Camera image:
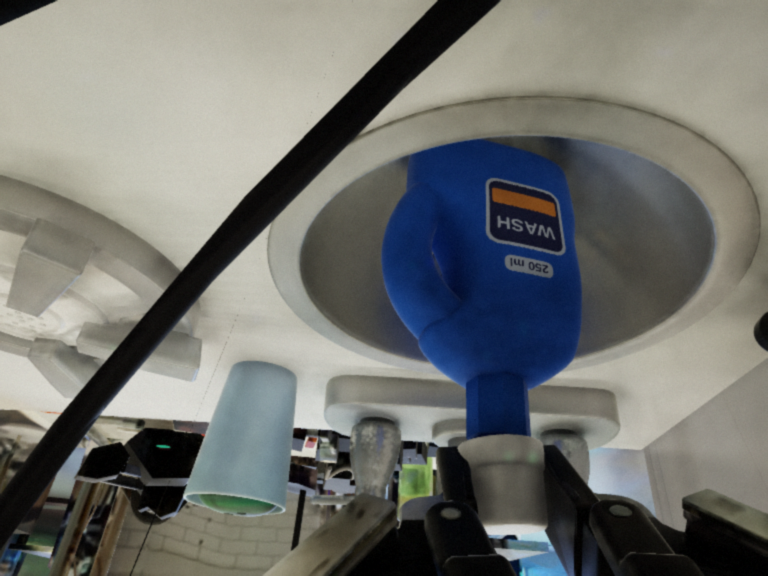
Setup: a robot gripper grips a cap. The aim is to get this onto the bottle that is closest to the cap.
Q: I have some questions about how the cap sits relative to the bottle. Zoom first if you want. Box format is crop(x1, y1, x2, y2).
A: crop(410, 390, 580, 560)
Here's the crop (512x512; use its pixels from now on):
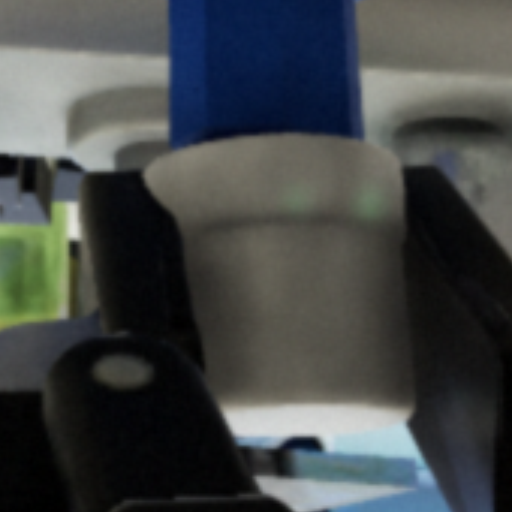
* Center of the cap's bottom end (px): (269, 171)
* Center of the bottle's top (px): (266, 153)
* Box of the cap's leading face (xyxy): [141, 132, 399, 205]
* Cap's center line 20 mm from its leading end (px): (294, 386)
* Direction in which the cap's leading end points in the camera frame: [0.00, -0.84, 0.54]
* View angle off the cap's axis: 74°
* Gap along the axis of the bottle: 3.6 mm
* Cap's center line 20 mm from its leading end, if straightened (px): (278, 386)
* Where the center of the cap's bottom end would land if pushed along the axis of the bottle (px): (267, 135)
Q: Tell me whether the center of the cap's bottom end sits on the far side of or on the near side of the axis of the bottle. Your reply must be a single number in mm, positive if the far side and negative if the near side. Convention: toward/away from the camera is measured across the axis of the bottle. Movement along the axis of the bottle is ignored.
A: -5.9
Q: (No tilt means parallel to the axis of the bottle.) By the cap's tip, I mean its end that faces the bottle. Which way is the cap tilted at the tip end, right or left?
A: Left
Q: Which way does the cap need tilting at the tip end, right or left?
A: Right
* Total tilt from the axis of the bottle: 4°
